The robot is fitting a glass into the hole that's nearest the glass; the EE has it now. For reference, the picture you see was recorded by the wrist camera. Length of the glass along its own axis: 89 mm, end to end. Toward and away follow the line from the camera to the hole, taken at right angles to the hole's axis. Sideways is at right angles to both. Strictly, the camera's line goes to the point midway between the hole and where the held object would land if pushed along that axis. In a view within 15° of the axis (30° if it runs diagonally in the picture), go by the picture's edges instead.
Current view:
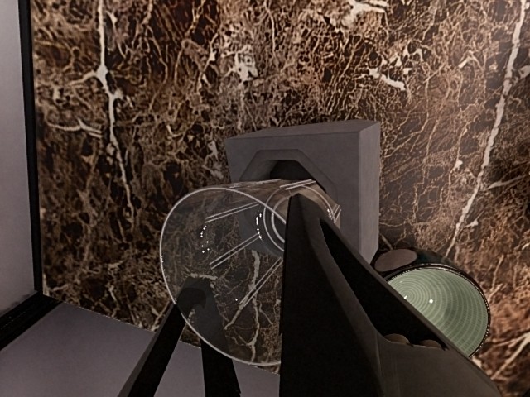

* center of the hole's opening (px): (283, 204)
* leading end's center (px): (297, 221)
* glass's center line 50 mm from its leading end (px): (266, 246)
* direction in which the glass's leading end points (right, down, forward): [0.45, -0.21, 0.87]
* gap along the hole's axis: 8.4 mm
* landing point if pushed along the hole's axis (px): (302, 217)
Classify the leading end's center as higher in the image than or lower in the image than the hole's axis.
lower
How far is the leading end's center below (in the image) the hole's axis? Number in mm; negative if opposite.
16.1
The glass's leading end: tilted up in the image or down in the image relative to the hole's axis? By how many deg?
down, 0.8°
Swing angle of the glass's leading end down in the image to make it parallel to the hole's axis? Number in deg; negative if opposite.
-0.8
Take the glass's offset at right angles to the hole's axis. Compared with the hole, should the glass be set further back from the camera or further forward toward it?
Further back
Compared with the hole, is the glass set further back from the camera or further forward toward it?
Further forward
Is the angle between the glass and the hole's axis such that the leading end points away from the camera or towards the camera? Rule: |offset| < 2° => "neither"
away
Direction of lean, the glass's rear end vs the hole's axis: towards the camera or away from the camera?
towards
